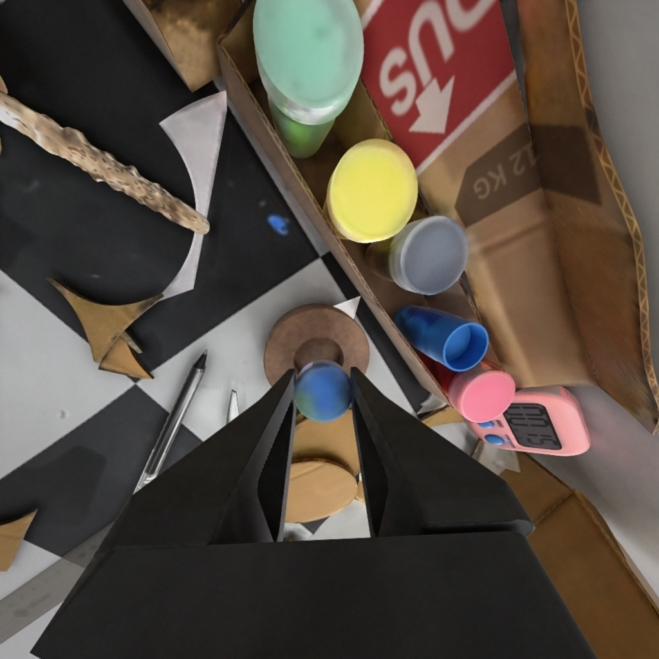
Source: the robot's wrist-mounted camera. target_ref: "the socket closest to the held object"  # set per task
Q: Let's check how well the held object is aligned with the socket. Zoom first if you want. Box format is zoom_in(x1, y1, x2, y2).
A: zoom_in(240, 310, 370, 440)
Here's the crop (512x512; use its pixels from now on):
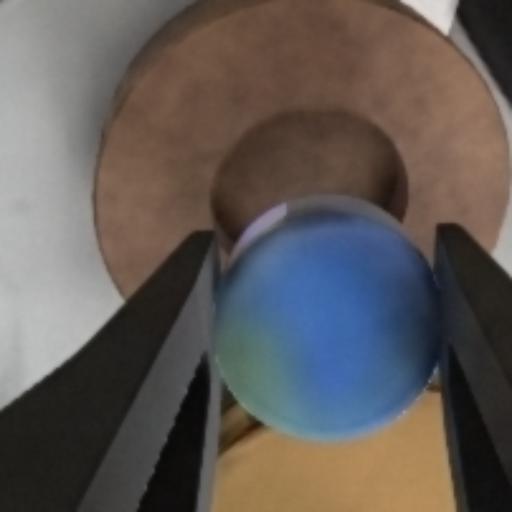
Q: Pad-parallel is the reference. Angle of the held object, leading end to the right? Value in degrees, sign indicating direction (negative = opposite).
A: -3
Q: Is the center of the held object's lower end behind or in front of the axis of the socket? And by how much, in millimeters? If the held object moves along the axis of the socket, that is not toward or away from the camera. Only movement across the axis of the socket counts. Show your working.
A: Leading end at [326, 299], socket at [311, 200]
Gap along the axis ≈ 14.0 mm
Pushed straight in, it lands at [311, 250]
Its miss has a component of 47.3 px away from the viewer
Scale that way ≈ 6.08 px/mm
Offset = 47.3 / 6.08 = 7.8 mm
=> behind, 7.8 mm
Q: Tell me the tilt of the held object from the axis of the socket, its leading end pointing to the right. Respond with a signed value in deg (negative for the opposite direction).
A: 3
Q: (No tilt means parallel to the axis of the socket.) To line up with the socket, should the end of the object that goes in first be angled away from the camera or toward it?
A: toward
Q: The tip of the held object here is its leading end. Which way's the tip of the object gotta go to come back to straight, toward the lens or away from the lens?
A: Toward
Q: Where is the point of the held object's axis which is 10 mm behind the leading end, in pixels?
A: [329, 323]
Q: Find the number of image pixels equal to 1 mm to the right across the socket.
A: 6.9
